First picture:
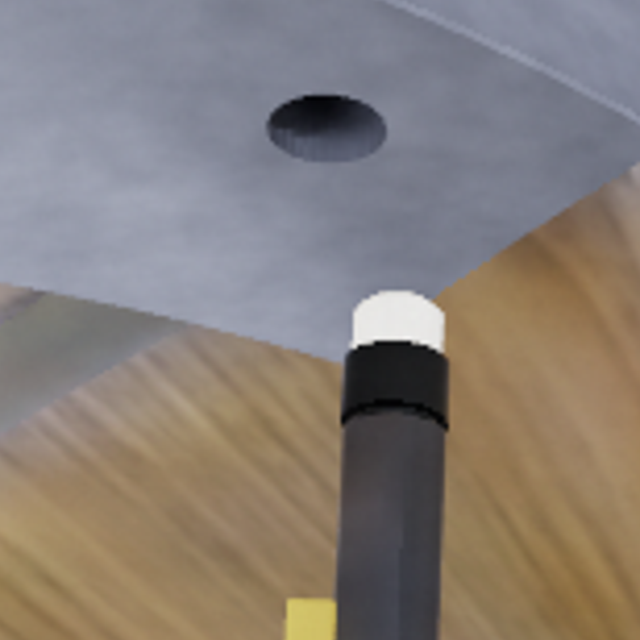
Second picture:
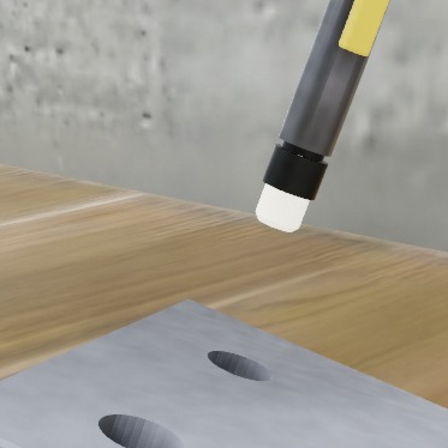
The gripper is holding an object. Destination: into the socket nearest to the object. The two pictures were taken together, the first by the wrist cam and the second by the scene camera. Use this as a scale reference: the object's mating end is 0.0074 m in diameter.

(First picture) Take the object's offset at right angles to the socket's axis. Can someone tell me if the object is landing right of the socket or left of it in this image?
It's landing right of it.
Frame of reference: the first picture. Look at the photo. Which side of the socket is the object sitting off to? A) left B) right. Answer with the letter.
B
